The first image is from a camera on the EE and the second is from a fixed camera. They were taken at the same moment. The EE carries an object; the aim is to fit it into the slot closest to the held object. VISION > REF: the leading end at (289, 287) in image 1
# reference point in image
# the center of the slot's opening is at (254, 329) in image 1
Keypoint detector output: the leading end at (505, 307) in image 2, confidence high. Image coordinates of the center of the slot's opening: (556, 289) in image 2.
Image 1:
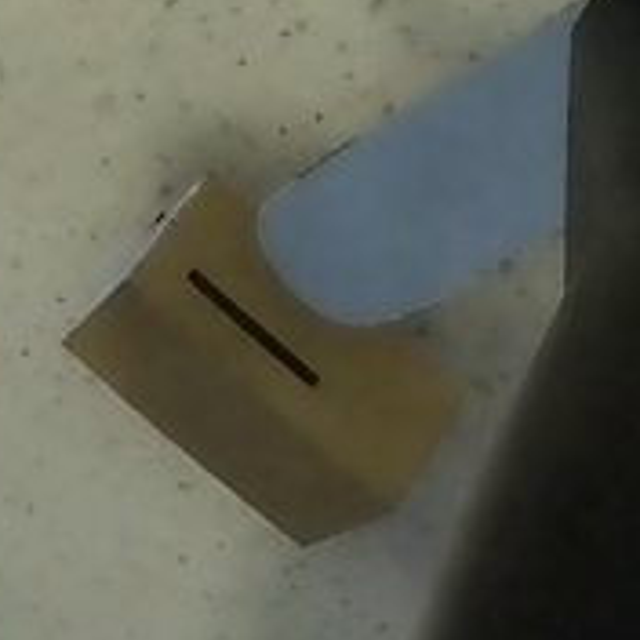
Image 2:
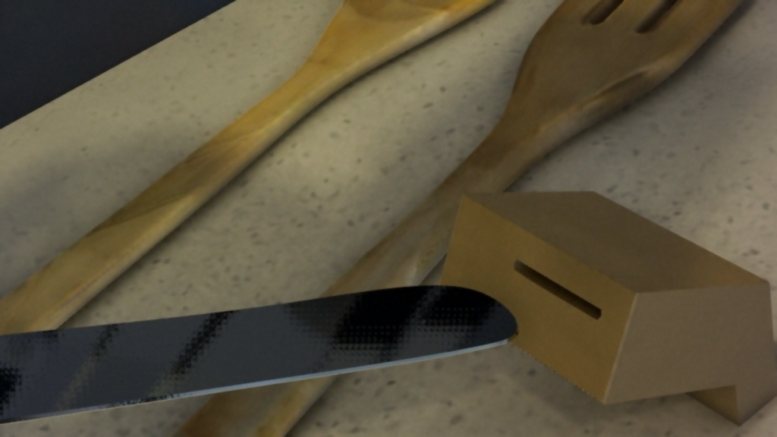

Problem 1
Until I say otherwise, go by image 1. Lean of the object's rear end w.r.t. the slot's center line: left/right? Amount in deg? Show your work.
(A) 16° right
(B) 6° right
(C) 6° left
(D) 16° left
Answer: Leading end at (289, 287)
50 mm back along its center line: (444, 186)
If it were straight, that would be at (408, 196)
The difference has a component of 32.2 px right
At about 6.7 px/mm, that's 32.2 / 6.7 = 4.8 mm
Its rear end leans asin(4.8 / 50) = 6° that way, so its leading end points left
Final answer: B

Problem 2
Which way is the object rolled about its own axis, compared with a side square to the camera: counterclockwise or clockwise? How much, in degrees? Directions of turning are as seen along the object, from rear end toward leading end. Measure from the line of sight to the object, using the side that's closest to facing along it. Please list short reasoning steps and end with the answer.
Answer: Across its leading end, its midline runs from (262, 258) to (315, 314)
Square to the camera, that would run from (268, 254) to (310, 319)
So it's rolled about 14° counterclockwise
Final answer: 14° counterclockwise

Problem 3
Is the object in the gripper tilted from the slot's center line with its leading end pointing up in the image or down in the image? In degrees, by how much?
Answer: 5° down

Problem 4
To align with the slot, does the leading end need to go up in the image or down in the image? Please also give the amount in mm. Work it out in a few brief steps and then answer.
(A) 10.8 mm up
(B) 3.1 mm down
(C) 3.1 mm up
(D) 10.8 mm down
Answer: Leading end at (289, 287), slot at (254, 329)
Gap along the axis ≈ 16.9 mm
Pushed straight in, it lands at (256, 312)
Its miss has a component of 16.6 px up in the image
Scale that way ≈ 5.32 px/mm
Offset = 16.6 / 5.32 = 3.1 mm
Final answer: B

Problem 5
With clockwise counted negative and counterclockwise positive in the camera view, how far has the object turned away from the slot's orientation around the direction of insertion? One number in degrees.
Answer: -4°

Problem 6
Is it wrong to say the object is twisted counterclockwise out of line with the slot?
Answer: Yes
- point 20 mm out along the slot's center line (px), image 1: (293, 300)
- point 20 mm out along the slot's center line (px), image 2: (494, 294)
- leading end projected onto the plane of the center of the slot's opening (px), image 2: (557, 303)

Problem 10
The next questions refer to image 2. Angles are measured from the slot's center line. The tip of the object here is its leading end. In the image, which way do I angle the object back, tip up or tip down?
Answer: Tip down

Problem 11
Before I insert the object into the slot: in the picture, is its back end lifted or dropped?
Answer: Dropped
